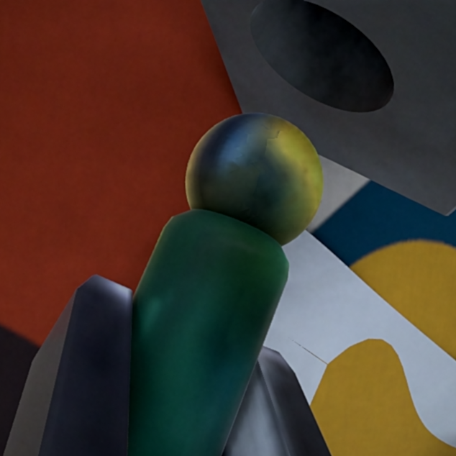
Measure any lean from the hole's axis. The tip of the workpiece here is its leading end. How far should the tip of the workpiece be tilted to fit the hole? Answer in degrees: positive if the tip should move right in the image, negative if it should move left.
+9°

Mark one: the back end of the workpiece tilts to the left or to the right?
right

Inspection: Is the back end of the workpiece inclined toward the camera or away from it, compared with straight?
The back end is inclined 6° toward the camera.
